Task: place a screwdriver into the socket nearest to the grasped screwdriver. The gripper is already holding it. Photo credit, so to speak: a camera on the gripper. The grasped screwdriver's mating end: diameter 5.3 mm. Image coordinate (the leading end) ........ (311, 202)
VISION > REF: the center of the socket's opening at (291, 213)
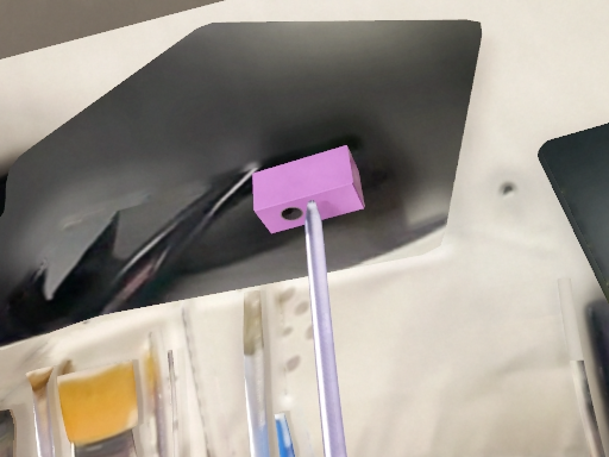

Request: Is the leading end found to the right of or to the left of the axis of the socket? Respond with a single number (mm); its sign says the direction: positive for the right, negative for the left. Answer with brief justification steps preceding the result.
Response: Leading end at (311, 202), socket at (291, 213)
Gap along the axis ≈ 3.9 mm
Pushed straight in, it lands at (310, 192)
Its miss has a component of 20.5 px to the right
Scale that way ≈ 3.12 px/mm
Offset = 20.5 / 3.12 = 6.6 mm
So: 6.6
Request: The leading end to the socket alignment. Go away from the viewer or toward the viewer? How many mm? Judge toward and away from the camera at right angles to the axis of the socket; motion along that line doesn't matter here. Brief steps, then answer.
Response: Leading end at (311, 202), socket at (291, 213)
Gap along the axis ≈ 3.9 mm
Pushed straight in, it lands at (310, 192)
Its miss has a component of 19.8 px toward the viewer
Scale that way ≈ 1.88 px/mm
Offset = 19.8 / 1.88 = 10.5 mm
So: 10.5 mm away
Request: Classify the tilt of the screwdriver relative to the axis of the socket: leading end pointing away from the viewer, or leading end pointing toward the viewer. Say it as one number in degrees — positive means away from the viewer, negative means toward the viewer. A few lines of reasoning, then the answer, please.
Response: If it were straight, the screwdriver would be seen about 53° from end-on
It's seen about 54° from end-on
Its tail end leans 54 - 53 = 1° away from the viewer, so its leading end points toward the viewer
So: -1
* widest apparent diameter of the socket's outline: 20 px
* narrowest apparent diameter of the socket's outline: 12 px
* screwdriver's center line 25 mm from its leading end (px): (317, 273)
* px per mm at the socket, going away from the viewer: 1.8
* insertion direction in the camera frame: [-0.08, -0.82, 0.56]
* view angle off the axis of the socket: 54°
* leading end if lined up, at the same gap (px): (292, 223)
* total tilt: 1°
